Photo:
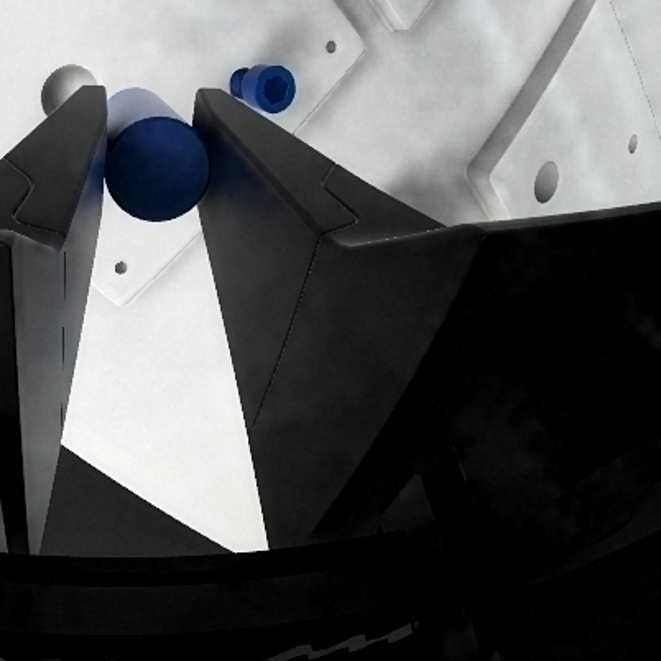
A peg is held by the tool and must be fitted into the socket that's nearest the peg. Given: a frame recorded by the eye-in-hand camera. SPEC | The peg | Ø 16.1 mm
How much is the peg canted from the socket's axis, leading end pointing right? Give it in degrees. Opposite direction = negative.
12

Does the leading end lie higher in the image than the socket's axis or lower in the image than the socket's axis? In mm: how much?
Lower, 2.6 mm

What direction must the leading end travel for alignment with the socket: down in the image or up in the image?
Up
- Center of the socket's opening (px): (73, 97)
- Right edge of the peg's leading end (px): (170, 123)
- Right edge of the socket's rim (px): (105, 96)
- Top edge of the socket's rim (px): (73, 64)
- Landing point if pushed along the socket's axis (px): (102, 106)
